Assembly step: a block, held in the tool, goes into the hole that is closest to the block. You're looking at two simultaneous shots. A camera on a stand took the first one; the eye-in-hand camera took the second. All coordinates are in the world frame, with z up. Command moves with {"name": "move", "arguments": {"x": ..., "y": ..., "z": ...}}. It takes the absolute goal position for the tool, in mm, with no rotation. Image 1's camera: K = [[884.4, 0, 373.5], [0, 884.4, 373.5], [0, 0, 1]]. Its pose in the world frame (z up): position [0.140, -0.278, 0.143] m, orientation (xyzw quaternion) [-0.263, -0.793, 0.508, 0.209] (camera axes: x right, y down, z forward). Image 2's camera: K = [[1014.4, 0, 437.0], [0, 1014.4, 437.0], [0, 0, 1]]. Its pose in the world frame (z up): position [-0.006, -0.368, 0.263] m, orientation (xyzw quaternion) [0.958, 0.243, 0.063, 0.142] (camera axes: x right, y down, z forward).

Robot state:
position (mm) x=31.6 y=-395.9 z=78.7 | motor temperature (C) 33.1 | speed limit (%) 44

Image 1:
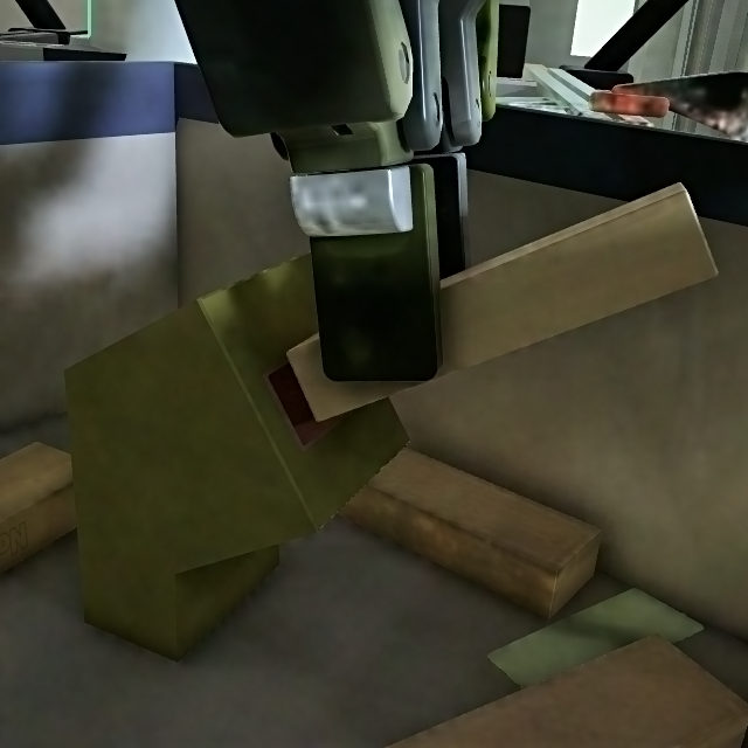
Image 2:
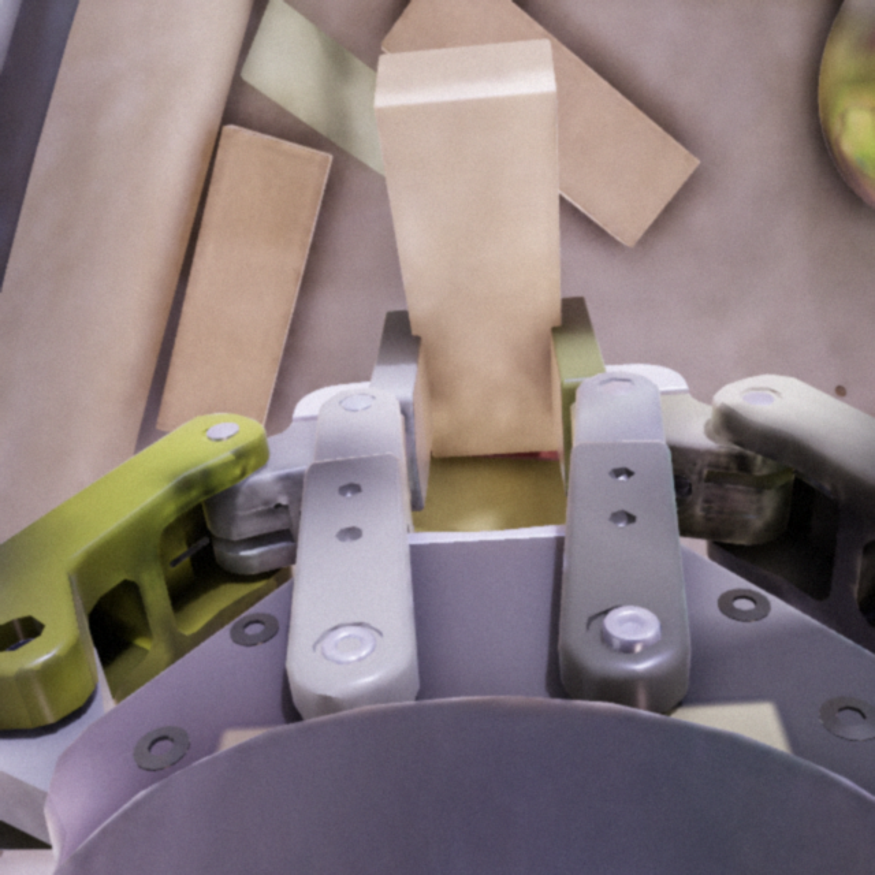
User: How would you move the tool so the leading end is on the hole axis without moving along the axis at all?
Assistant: {"name": "move", "arguments": {"x": 30.9, "y": -394.5, "z": 76.3}}
